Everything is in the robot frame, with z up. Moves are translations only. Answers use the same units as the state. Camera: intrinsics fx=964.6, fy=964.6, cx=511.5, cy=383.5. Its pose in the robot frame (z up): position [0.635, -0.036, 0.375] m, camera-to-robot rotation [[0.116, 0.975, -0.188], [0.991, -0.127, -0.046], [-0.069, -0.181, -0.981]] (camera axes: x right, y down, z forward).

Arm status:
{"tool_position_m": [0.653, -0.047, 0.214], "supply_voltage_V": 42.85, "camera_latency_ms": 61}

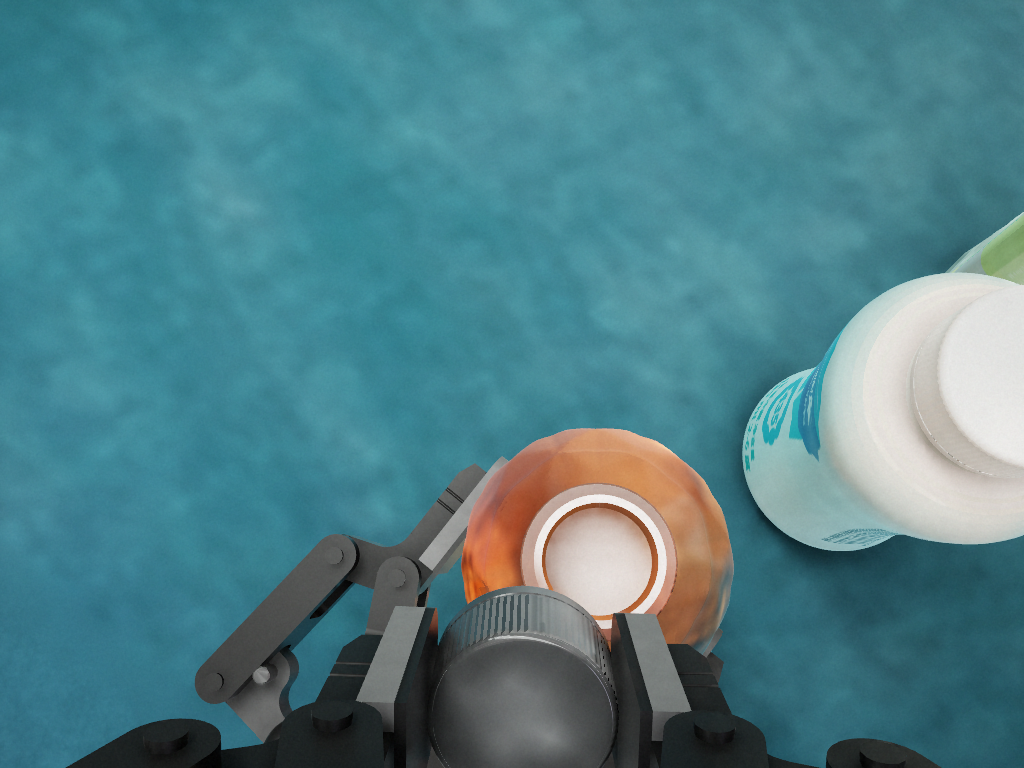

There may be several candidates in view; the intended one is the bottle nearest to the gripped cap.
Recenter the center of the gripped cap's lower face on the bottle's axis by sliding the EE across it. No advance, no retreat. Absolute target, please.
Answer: [0.637, -0.031, 0.214]

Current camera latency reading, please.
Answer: 61 ms
